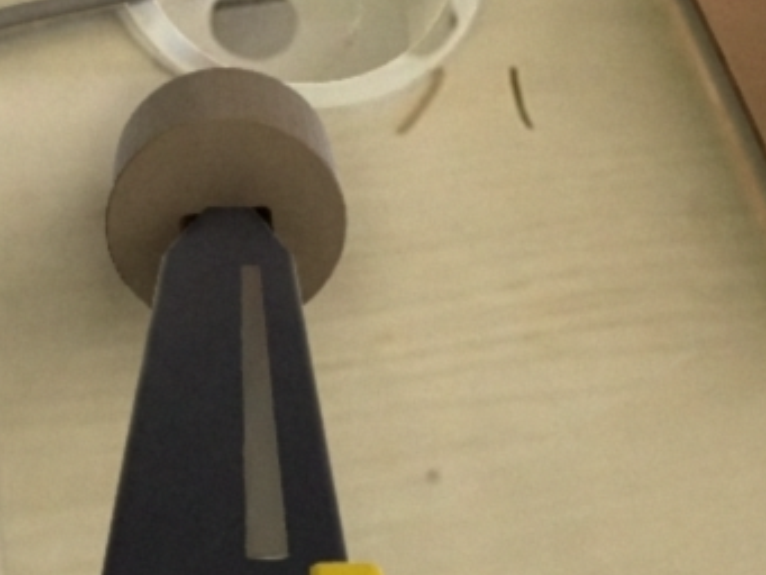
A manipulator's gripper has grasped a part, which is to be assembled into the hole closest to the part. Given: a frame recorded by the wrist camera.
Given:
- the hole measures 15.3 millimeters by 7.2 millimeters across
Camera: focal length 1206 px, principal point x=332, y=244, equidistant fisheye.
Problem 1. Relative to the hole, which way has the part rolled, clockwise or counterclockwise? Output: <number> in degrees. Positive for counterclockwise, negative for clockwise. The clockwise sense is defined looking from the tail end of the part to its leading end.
-7
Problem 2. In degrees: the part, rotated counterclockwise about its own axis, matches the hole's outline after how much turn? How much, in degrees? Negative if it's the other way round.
7
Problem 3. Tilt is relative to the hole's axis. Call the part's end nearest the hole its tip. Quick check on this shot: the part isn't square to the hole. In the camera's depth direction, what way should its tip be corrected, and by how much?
Toward the camera, 5°
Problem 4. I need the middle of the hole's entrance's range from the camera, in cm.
19.7 cm
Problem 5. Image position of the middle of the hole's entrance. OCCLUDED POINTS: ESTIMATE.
x=226, y=229
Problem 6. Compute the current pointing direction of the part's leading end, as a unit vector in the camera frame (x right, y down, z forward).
[-0.08, -0.37, 0.92]
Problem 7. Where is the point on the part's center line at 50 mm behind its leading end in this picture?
x=227, y=356
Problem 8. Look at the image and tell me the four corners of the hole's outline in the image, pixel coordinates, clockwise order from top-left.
x=177, y=215, x=270, y=204, x=275, y=244, x=183, y=254
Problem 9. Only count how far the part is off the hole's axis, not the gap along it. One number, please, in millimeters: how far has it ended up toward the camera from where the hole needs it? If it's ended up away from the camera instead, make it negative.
+3.6 mm
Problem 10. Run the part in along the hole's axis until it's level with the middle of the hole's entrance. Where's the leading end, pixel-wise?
x=228, y=209
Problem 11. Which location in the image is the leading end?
x=228, y=213
